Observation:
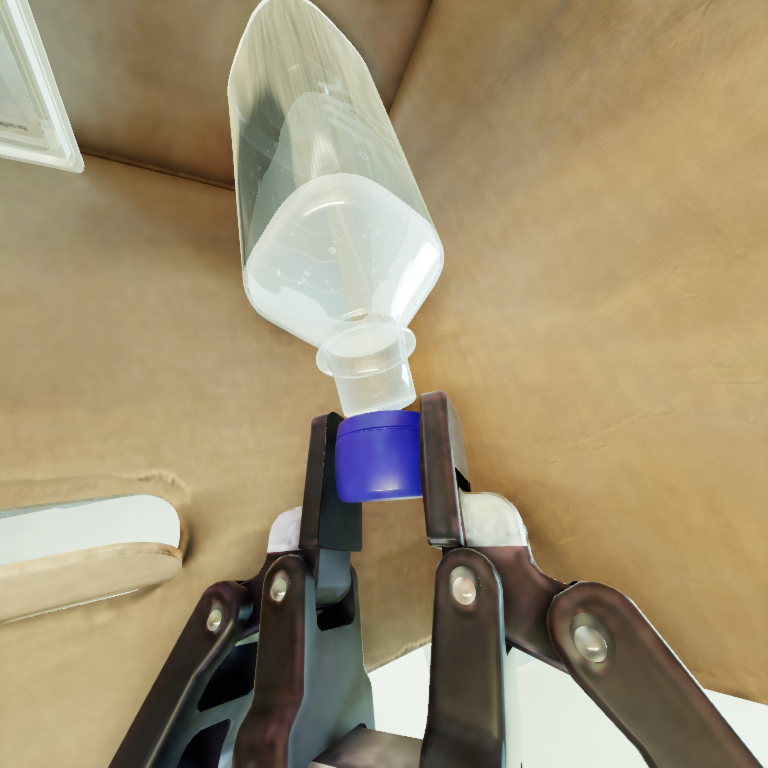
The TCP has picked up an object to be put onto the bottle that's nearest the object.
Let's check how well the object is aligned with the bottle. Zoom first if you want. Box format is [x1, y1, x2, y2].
[270, 330, 460, 520]
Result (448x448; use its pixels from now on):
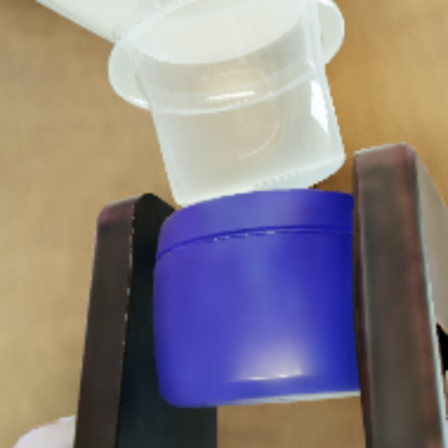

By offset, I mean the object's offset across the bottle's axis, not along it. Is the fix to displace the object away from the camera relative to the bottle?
No

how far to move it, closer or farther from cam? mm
closer, 1.7 mm

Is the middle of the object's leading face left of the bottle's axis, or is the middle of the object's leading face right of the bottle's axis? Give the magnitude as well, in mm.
0.1 mm right

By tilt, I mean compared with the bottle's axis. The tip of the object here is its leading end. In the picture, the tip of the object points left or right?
right

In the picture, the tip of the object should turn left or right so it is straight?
left
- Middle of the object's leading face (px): [271, 220]
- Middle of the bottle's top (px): [260, 179]
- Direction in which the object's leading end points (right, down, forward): [-0.07, -0.93, 0.37]
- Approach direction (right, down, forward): [-0.24, -0.90, 0.38]
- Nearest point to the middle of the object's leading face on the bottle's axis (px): [269, 217]
